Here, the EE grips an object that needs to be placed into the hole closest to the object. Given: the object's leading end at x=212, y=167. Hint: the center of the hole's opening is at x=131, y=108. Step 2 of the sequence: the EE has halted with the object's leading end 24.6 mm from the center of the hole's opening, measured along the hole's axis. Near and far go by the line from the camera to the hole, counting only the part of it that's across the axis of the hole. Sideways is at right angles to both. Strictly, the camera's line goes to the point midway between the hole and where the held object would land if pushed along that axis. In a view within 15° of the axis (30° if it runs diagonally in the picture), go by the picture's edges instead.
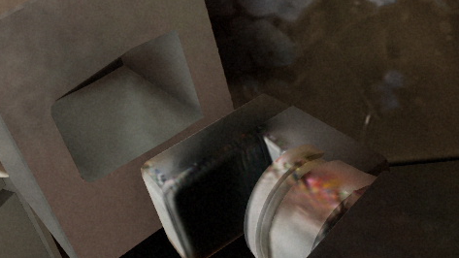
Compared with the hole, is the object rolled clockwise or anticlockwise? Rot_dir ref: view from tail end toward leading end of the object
clockwise
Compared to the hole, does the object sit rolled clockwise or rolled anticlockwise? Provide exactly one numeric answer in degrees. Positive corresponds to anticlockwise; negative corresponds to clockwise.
-2
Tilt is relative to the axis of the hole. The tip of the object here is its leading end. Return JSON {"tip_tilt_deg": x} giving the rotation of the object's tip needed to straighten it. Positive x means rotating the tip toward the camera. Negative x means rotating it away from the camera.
{"tip_tilt_deg": 6}
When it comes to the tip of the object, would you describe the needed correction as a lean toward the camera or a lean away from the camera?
Toward
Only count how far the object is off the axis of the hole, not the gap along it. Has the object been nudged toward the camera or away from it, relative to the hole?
Away from it
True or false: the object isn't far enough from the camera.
False
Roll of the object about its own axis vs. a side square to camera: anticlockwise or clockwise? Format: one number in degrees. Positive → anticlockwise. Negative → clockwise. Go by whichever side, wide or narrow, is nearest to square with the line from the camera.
-28
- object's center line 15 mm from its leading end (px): x=263, y=204
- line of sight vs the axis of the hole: 37 degrees
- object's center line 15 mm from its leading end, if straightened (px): x=268, y=208
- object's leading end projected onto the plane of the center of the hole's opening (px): x=142, y=115
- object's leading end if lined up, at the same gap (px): x=200, y=160
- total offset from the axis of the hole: 3.4 mm
